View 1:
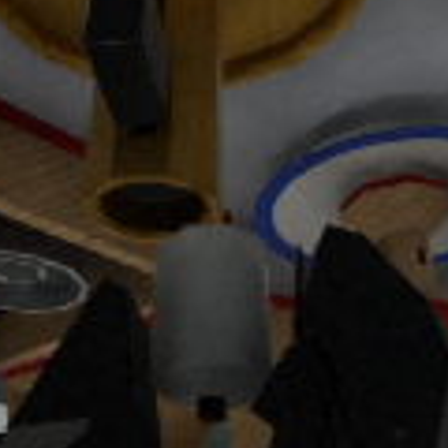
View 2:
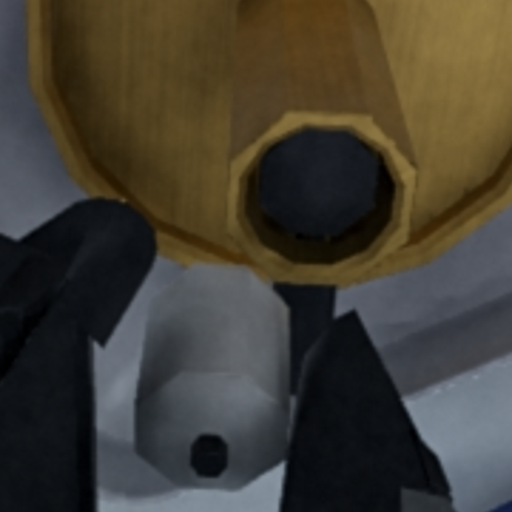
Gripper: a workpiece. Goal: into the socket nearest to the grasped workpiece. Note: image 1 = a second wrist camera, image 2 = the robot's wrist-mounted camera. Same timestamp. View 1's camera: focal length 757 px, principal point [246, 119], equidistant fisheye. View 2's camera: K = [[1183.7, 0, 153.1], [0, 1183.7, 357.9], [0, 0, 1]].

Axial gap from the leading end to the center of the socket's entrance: 12.1 mm
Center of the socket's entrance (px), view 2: [319, 202]
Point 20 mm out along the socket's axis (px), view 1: [148, 322]
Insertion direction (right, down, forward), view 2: [0.08, -0.53, 0.84]
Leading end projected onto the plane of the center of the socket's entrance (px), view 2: [221, 266]
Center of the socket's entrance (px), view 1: [152, 213]
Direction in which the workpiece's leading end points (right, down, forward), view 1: [-0.02, -0.76, 0.65]
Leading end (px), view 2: [218, 313]
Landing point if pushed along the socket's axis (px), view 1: [213, 180]
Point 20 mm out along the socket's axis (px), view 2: [327, 280]
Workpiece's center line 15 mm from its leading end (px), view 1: [212, 339]
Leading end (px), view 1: [212, 248]
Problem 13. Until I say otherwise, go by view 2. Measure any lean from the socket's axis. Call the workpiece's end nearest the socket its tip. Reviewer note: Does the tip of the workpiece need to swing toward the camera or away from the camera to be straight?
The tip needs to swing 5° away from the camera.
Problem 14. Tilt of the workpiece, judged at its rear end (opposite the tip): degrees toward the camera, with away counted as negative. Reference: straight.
-5°
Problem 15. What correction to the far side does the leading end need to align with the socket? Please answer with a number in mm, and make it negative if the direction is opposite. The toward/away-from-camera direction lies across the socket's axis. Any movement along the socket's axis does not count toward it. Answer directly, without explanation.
-8.5
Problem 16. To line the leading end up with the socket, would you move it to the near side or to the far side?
Near side
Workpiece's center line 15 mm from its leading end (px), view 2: [213, 392]
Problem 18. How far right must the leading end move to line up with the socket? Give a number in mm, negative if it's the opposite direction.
12.3
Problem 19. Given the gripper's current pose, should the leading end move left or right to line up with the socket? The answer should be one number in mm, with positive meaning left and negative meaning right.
-12.3
